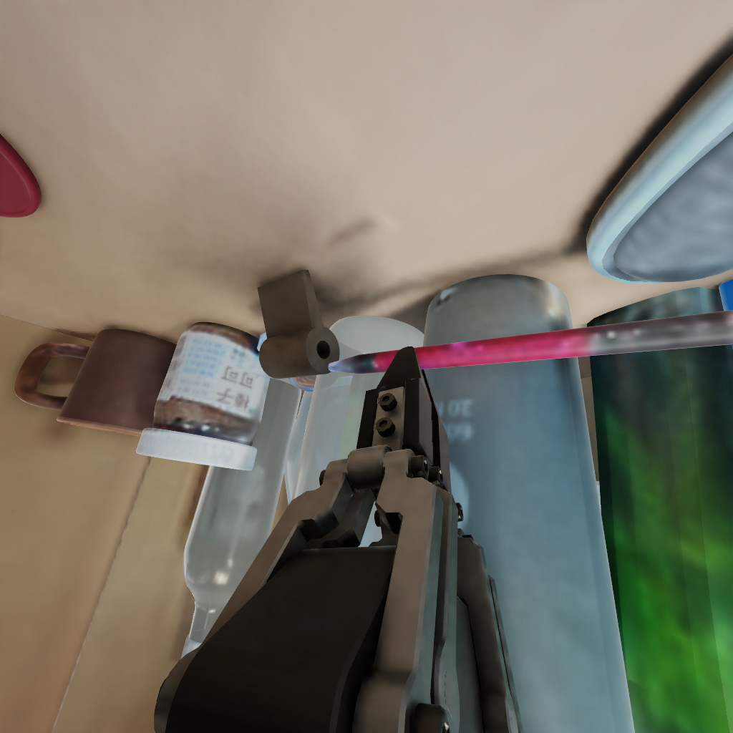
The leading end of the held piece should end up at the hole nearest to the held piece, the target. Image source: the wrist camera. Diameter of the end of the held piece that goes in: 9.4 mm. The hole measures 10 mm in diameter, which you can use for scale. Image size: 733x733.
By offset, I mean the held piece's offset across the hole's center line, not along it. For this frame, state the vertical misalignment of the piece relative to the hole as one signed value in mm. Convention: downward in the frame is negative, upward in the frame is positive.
-9.7 mm

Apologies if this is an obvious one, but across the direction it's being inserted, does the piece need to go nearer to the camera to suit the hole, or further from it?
further

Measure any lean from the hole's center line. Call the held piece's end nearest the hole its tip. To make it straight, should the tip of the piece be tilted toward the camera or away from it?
The tip should be tilted 5° away from the camera.
